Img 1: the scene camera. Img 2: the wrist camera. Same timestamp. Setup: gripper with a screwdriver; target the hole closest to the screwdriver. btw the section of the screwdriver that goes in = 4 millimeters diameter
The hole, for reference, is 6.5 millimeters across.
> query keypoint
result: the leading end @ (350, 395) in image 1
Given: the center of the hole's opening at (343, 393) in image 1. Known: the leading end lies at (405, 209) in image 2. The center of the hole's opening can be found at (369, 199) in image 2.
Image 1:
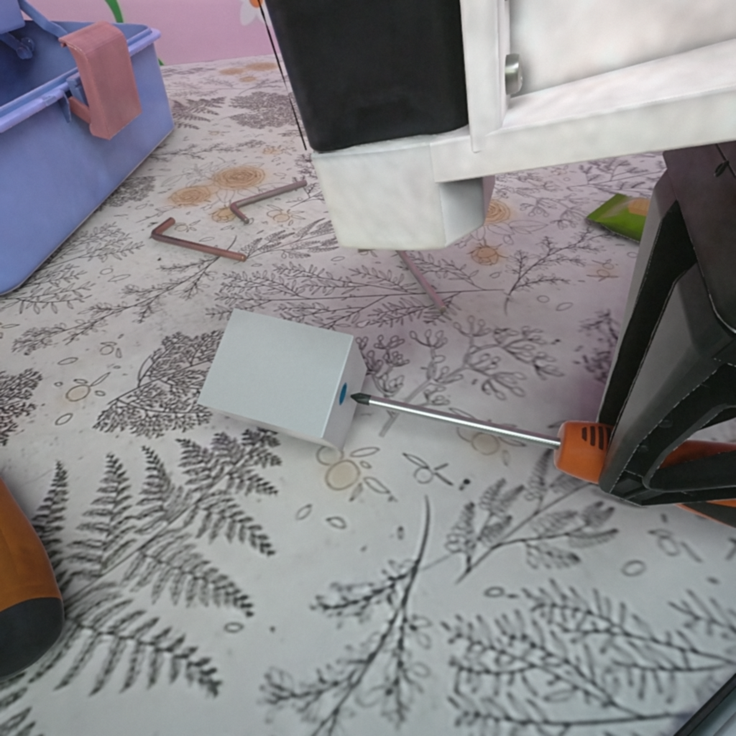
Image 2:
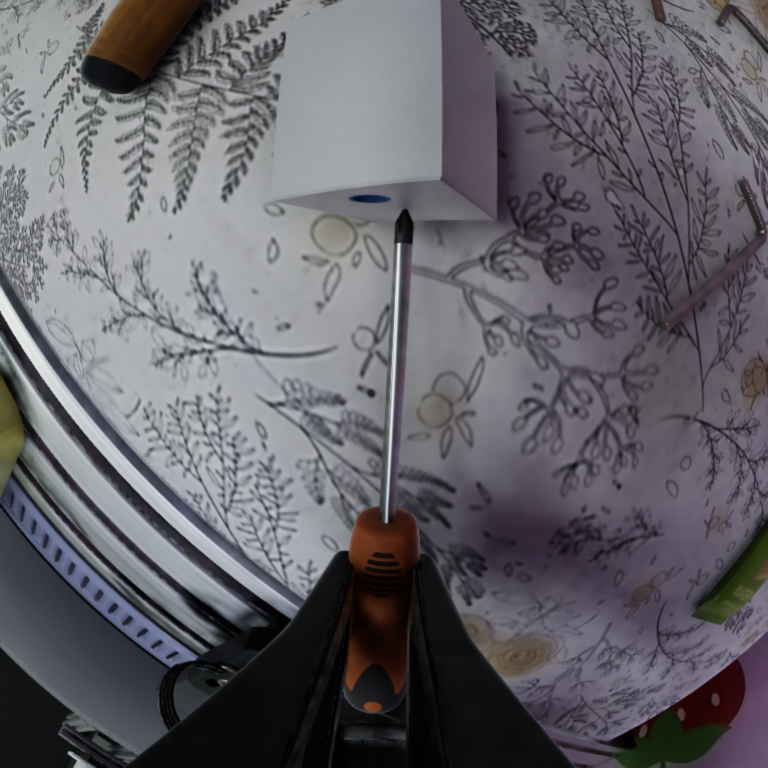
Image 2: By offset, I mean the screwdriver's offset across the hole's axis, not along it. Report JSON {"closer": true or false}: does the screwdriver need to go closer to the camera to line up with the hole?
{"closer": true}
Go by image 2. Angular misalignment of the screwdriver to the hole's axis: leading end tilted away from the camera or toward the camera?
away
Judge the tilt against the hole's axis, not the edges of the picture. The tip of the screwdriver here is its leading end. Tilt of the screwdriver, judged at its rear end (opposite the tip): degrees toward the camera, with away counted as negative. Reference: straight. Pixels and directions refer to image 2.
4°
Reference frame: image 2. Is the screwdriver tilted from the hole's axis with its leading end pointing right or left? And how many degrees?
right, 1°
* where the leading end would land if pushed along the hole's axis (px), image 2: (405, 208)
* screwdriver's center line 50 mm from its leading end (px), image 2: (391, 437)
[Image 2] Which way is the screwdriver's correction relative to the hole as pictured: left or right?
Left
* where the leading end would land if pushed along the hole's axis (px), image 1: (349, 395)
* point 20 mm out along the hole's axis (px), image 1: (400, 408)
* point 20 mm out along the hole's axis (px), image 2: (366, 301)
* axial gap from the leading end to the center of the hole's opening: 0.3 mm
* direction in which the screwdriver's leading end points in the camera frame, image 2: [0.05, -0.98, -0.21]
